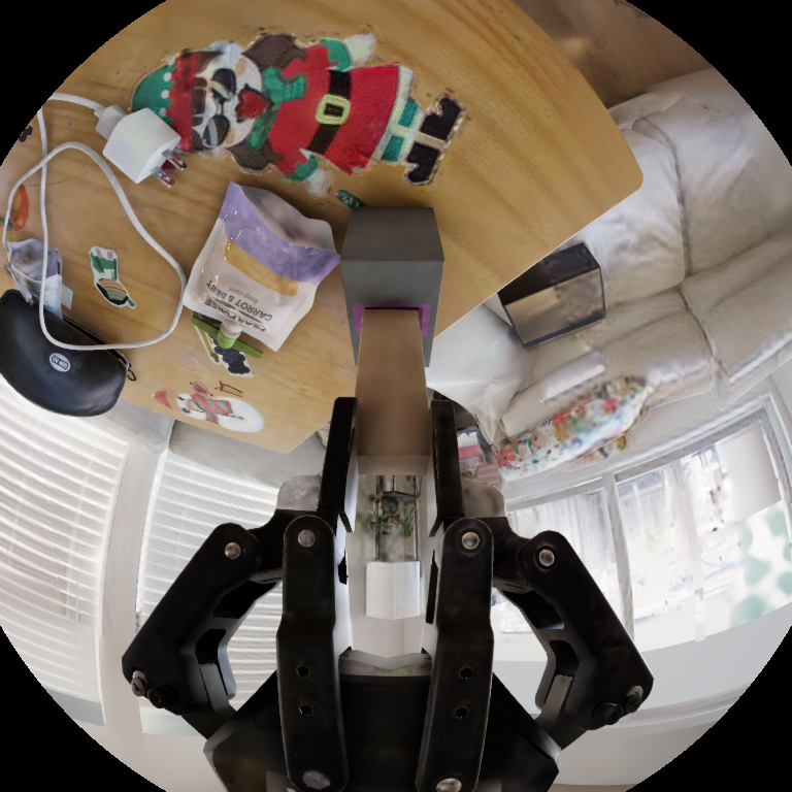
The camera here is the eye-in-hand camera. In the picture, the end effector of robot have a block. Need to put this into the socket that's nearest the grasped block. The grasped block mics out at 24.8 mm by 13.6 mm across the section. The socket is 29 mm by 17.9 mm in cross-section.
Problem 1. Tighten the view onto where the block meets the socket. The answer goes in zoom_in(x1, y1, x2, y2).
zoom_in(220, 150, 530, 460)
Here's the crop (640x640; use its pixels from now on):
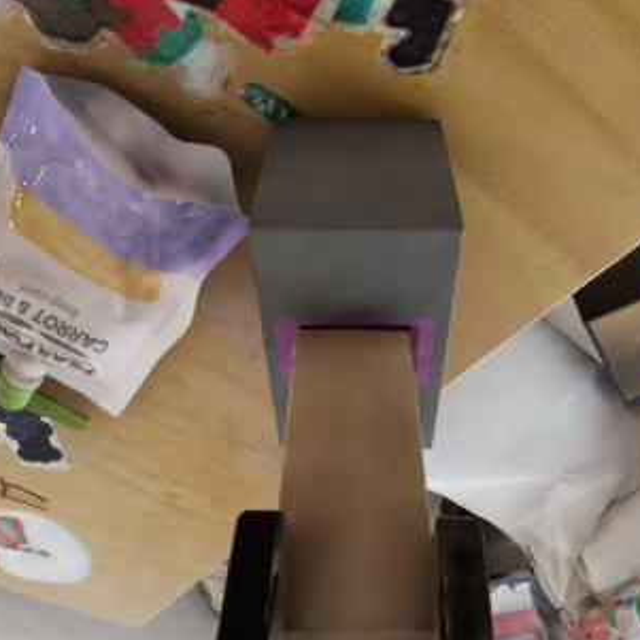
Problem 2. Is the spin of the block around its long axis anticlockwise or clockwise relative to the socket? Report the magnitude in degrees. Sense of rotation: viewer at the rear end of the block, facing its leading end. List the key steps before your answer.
Across its leading end, its midline runs from (297, 353) to (406, 355)
Matched to the socket, that would run from (297, 355) to (406, 354)
So it's rolled about 2° clockwise
Answer: Clockwise, 2°
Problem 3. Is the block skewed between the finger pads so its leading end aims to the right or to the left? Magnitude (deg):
Left, 2°
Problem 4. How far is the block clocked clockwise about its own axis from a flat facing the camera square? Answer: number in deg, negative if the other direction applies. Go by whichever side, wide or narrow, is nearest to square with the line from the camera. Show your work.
Across its leading end, its midline runs from (297, 353) to (406, 355)
Square to the camera, that would run from (297, 354) to (406, 354)
So it's rolled about 1° clockwise
Answer: 1
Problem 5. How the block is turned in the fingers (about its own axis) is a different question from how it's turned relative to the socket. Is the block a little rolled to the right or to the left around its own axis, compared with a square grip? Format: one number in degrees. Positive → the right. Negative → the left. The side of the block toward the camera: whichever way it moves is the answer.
1
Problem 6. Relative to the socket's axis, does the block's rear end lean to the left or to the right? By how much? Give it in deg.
Right, 1°
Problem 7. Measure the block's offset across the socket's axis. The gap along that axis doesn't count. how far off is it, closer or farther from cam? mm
closer, 2.1 mm
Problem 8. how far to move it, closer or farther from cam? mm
farther, 2.1 mm
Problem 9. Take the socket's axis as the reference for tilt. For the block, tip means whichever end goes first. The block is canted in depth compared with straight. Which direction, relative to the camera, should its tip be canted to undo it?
Toward the camera
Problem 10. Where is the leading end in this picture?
(352, 354)
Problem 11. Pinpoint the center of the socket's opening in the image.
(354, 353)
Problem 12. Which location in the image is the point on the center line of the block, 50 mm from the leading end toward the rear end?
(352, 526)
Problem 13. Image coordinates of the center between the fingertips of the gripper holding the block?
(356, 550)
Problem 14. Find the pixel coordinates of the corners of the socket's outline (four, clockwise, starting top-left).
(289, 325), (420, 325), (414, 379), (294, 379)
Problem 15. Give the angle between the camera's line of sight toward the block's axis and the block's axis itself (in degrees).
36°
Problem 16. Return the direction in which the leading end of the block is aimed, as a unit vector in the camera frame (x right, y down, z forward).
[-0.01, -0.76, 0.65]
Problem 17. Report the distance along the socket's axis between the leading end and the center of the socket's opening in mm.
2.5 mm
